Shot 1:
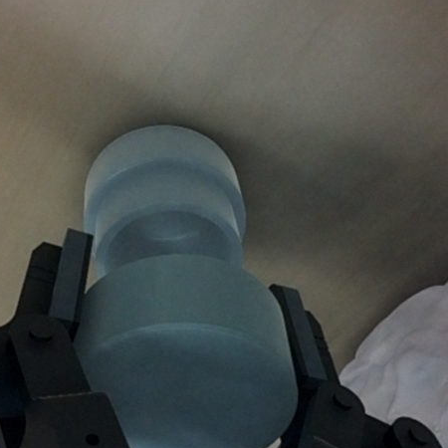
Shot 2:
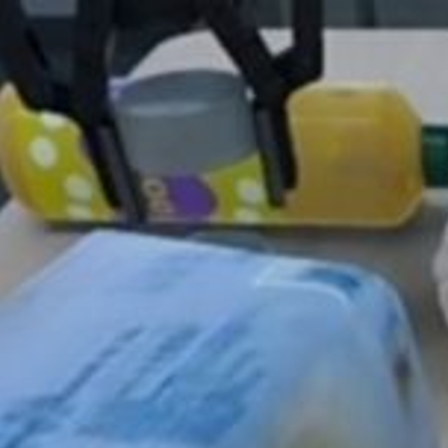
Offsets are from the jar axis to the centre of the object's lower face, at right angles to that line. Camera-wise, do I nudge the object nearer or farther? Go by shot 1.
farther
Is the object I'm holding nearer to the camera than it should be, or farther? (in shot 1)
It's nearer than it should be.
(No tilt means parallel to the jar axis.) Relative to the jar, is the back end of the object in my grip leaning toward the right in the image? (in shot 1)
No
